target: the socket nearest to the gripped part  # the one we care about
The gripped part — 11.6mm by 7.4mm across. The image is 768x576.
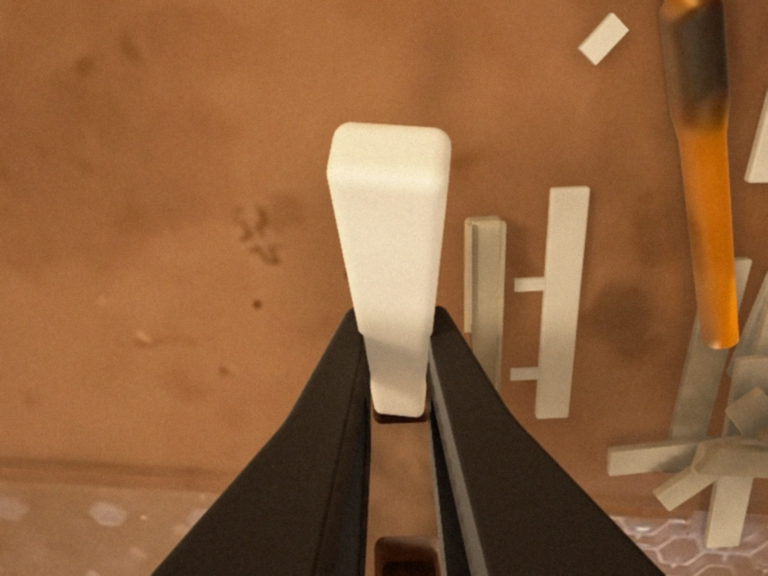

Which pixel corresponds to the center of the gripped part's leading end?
(399,401)
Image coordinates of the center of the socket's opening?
(401,403)
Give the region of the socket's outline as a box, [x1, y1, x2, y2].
[372, 384, 432, 424]
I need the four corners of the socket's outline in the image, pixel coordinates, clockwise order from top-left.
(372,386), (429,384), (432,422), (373,424)
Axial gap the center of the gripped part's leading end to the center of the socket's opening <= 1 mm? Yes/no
yes
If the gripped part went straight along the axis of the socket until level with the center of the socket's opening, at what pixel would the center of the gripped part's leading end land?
(400,402)
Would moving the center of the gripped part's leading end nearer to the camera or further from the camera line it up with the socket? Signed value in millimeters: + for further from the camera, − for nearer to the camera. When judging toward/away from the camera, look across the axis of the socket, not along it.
-0.3
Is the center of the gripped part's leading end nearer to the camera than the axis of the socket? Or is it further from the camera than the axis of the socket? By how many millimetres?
further, 0.3 mm
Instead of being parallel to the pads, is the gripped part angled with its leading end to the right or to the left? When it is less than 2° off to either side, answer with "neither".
neither
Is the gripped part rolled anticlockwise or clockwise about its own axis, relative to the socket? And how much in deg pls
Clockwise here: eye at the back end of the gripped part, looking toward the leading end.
clockwise, 8°
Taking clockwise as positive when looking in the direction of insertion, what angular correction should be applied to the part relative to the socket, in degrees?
-8°
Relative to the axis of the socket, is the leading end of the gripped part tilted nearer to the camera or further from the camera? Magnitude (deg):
further, 8°
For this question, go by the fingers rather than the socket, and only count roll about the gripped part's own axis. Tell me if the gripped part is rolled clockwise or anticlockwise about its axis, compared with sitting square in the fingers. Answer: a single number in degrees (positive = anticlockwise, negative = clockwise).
-7
